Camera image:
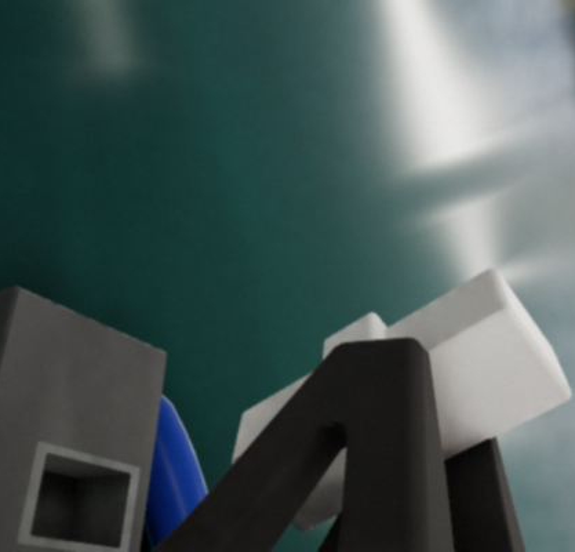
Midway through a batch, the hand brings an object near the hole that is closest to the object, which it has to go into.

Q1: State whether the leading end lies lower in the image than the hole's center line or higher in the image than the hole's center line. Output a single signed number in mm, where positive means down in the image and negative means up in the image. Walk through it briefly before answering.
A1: Leading end at [268, 473], hole at [84, 501]
Gap along the axis ≈ 34.1 mm
Pushed straight in, it lands at [122, 485]
Its miss has a component of 13.8 px up in the image
Scale that way ≈ 5.74 px/mm
Offset = 13.8 / 5.74 = 2.4 mm
So: -2.4
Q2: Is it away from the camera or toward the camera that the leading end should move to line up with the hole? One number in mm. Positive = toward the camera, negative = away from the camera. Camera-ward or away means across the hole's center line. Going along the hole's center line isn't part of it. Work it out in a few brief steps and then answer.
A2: Leading end at [268, 473], hole at [84, 501]
Gap along the axis ≈ 34.1 mm
Pushed straight in, it lands at [122, 485]
Its miss has a component of 37.9 px away from the camera
Scale that way ≈ 4.3 px/mm
Offset = 37.9 / 4.3 = 8.8 mm
So: +8.8
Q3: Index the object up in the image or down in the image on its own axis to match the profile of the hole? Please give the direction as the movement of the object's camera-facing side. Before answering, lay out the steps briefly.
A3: Across its leading end, its midline runs from [233, 437] to [302, 507]
Matched to the hole, that would run from [234, 462] to [299, 483]
So it's rolled about 31° up in the image
So: down
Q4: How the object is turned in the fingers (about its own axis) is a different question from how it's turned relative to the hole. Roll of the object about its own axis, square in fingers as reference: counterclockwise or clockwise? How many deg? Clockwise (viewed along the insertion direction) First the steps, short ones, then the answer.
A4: Across its leading end, its midline runs from [233, 437] to [302, 507]
Square in the fingers, that would run from [232, 449] to [301, 495]
So it's rolled about 16° clockwise
So: clockwise, 16 degrees
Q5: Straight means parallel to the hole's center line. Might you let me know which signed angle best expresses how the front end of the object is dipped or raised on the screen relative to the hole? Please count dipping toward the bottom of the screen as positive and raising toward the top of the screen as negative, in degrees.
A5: +20°
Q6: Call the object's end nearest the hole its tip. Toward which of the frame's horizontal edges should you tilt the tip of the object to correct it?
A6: Toward the top edge
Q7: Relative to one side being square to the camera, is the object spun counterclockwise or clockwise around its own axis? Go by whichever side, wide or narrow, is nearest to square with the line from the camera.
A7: counterclockwise
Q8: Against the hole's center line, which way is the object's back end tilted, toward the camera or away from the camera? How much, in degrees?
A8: away, 5 degrees
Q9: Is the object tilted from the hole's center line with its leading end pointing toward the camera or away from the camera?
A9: toward
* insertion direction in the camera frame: [-0.83, 0.21, 0.52]
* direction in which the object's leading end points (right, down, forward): [-0.80, 0.51, 0.32]
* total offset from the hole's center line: 9.1 mm
